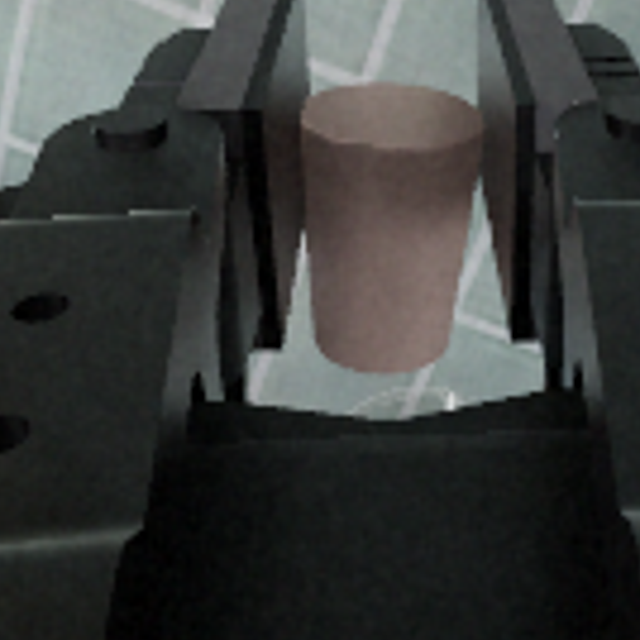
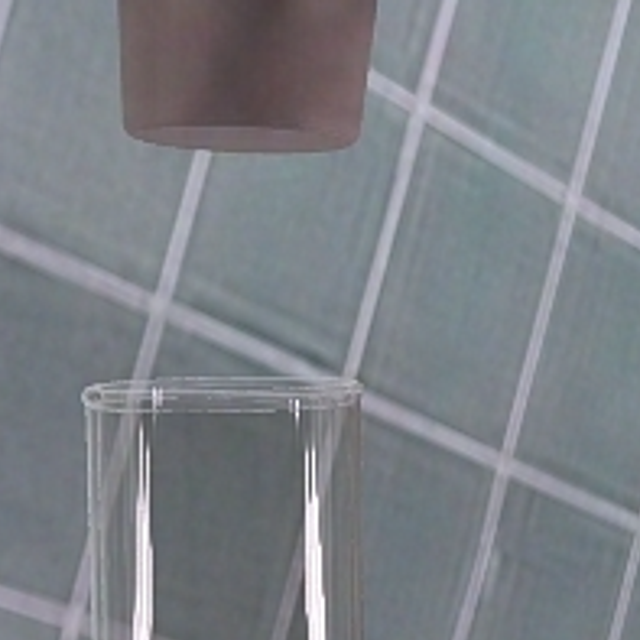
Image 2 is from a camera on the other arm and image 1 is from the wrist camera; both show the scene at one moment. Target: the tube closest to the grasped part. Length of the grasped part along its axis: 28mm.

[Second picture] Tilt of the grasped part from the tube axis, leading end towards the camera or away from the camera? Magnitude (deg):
3° towards

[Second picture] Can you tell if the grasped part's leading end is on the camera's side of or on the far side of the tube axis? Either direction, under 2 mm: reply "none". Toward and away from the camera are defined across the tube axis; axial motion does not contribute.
camera's side

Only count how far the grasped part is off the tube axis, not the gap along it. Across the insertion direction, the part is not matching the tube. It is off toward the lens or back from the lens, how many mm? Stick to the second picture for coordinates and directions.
Toward the lens, 6.2 mm.

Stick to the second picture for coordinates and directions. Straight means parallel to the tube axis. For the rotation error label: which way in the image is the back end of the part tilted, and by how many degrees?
Right, 4°

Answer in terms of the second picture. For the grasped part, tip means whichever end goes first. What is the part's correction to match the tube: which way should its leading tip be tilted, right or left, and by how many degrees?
Right, 4 degrees
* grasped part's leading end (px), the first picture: (382, 339)
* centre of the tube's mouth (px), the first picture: (418, 428)
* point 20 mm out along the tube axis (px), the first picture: (413, 286)
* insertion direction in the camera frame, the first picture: [0.01, 0.90, 0.43]
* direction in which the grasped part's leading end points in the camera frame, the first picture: [-0.08, 0.90, 0.44]
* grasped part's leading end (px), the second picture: (240, 141)
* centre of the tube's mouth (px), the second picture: (222, 385)
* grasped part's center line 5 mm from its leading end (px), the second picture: (244, 62)
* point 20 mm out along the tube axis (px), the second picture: (217, 88)
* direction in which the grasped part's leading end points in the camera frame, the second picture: [-0.04, 0.99, 0.10]
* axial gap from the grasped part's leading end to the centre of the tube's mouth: 16.1 mm
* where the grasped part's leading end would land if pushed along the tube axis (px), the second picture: (245, 389)
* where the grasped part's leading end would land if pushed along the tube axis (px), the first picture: (388, 455)

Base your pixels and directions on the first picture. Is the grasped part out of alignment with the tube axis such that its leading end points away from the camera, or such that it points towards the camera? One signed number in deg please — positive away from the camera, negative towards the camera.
1

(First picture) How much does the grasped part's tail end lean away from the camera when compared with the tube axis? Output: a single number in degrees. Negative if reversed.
-1
